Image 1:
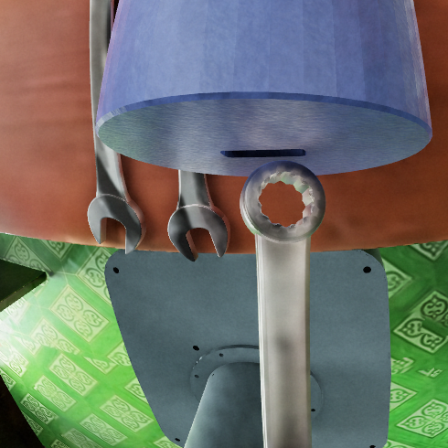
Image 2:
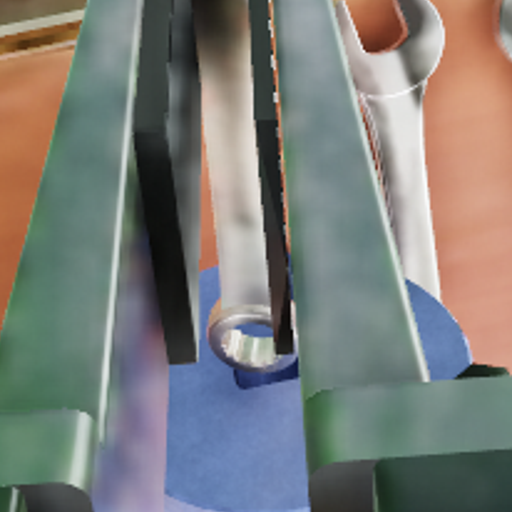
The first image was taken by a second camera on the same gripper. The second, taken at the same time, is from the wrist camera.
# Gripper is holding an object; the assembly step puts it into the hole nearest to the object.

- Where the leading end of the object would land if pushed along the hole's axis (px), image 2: (260, 370)
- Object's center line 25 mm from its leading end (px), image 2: (246, 250)

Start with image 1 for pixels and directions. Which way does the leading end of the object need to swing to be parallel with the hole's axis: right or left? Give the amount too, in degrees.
0°
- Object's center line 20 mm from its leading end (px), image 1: (283, 273)
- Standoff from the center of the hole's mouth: 1.7 mm
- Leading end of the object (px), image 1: (282, 162)
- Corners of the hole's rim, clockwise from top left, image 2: (230, 364), (324, 344), (334, 370), (237, 390)

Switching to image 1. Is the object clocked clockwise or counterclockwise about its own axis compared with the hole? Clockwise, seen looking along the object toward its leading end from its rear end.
Clockwise

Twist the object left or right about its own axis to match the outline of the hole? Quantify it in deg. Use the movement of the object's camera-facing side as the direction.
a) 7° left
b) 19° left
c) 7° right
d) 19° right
b
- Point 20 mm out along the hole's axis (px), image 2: (271, 268)
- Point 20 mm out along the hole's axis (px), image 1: (263, 263)

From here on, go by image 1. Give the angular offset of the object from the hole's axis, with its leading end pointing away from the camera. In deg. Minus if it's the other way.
7

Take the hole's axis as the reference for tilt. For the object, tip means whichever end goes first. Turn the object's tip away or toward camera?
toward
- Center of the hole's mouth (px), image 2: (282, 367)
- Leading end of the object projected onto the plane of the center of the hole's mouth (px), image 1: (282, 153)
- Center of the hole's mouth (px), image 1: (263, 153)
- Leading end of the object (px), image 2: (259, 362)
